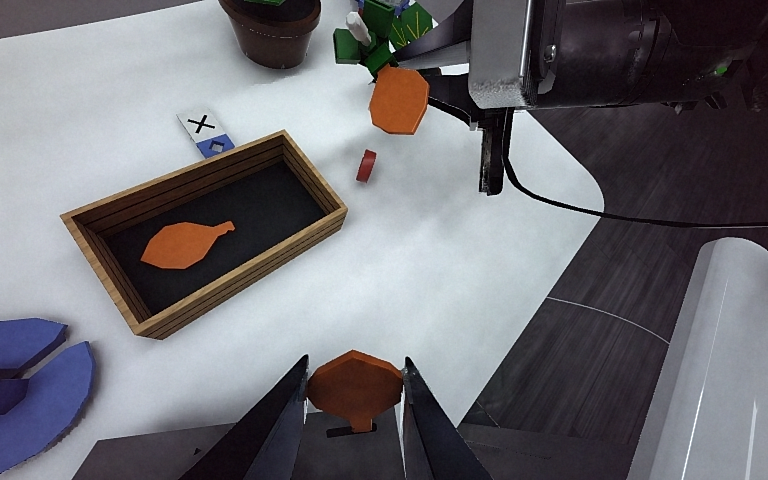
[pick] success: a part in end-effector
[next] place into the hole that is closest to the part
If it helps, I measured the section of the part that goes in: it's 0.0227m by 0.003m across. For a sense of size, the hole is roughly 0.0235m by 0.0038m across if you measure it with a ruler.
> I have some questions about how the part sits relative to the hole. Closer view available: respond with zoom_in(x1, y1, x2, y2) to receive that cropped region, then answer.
zoom_in(230, 230, 480, 480)
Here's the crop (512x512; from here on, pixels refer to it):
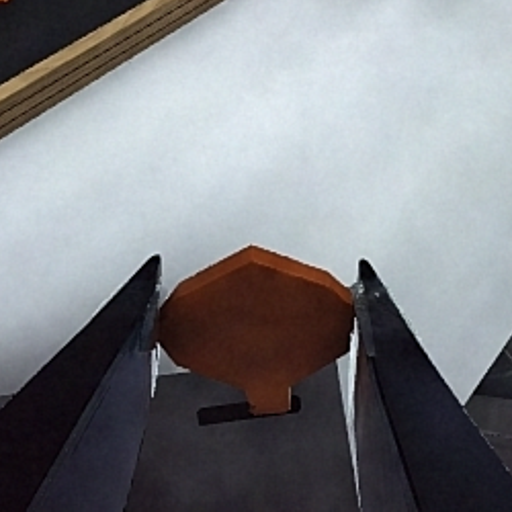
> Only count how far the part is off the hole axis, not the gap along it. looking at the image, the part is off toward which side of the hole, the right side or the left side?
the right side
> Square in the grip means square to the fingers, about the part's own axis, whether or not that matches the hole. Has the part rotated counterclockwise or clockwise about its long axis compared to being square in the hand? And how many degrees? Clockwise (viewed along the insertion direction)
Counterclockwise, 4°
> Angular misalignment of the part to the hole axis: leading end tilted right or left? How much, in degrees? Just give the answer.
Right, 1°
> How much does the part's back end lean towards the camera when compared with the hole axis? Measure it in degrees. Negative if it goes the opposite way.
10
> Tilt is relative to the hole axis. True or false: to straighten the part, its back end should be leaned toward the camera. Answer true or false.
false
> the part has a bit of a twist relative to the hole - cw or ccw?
cw
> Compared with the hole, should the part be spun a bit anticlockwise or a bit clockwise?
anticlockwise
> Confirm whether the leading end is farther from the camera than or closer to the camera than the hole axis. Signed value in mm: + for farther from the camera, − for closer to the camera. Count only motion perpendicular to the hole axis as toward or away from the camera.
-10.3
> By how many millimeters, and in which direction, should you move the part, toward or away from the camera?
10.3 mm away from the camera
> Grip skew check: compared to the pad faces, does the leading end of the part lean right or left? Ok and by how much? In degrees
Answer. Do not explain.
Right, 1°
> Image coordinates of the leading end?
(270, 405)
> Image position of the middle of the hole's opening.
(249, 410)
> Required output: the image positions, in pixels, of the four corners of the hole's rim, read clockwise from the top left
(197, 408), (299, 394), (301, 411), (196, 426)
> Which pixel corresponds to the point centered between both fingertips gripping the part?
(262, 282)
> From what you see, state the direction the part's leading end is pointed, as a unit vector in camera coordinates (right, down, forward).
[0.00, 0.77, 0.64]
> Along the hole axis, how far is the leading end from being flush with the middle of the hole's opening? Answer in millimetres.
19.4 mm
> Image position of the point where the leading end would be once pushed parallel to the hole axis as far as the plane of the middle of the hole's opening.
(274, 456)
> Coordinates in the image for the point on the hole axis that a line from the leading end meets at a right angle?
(243, 359)
